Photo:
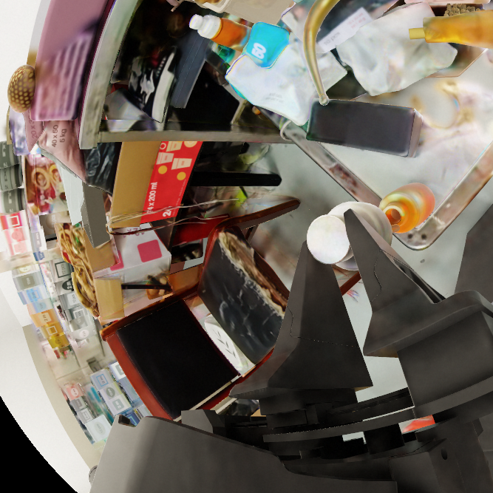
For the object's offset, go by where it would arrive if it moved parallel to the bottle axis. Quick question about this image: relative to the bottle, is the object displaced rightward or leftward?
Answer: It's displaced rightward.

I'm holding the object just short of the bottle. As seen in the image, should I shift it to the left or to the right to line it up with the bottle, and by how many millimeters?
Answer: To the left, 5 mm

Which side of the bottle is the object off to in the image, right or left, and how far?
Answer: Right, 5 mm

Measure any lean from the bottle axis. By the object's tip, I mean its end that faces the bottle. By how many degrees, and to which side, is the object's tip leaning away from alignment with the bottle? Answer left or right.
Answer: 2.0 degrees, left

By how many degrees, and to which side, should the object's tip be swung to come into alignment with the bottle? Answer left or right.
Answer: 2.0 degrees, right

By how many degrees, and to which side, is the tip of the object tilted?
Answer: 2.0° to the left

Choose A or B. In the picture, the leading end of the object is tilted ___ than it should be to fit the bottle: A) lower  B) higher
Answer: A

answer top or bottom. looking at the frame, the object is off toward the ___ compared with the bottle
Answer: bottom

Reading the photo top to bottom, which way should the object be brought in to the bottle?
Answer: Toward the top
